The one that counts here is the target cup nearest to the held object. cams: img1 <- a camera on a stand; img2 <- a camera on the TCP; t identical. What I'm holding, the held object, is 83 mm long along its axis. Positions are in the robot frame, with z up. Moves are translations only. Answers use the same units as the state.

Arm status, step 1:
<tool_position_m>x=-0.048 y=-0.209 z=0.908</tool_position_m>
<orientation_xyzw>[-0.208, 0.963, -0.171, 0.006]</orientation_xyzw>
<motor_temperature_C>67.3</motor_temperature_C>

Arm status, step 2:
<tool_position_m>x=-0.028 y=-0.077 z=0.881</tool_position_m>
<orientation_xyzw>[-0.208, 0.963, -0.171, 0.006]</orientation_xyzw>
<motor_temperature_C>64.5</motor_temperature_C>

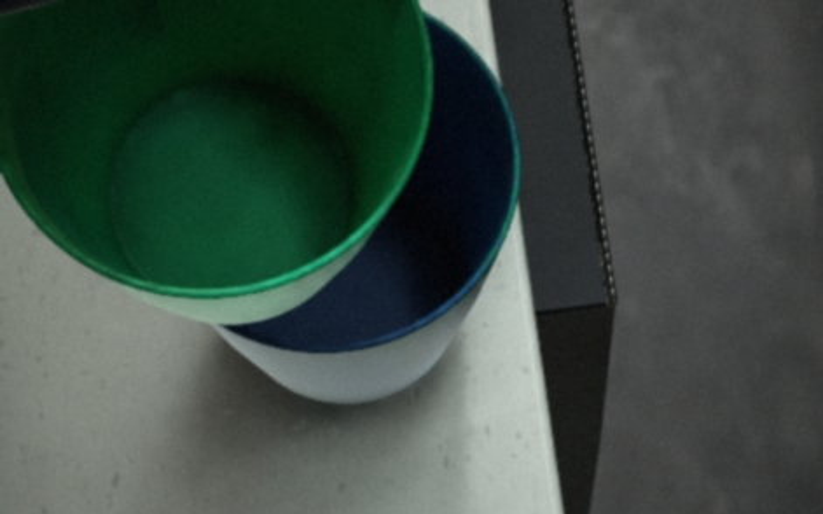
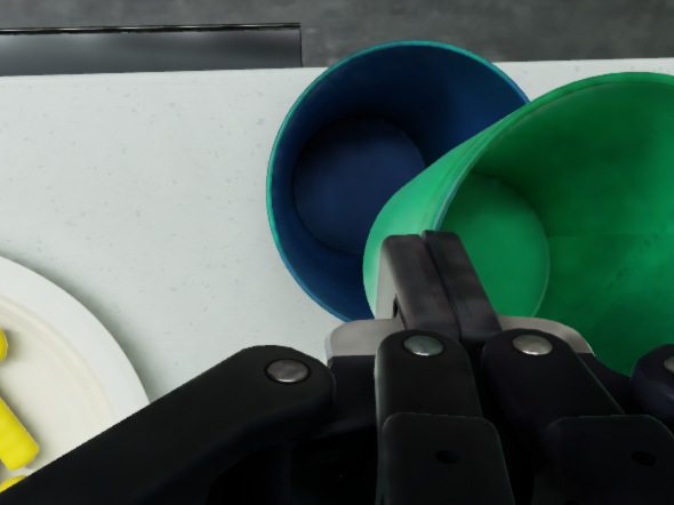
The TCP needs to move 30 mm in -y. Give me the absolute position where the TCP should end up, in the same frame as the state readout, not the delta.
x=-0.028 y=-0.107 z=0.881
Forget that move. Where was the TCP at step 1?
x=-0.048 y=-0.209 z=0.908
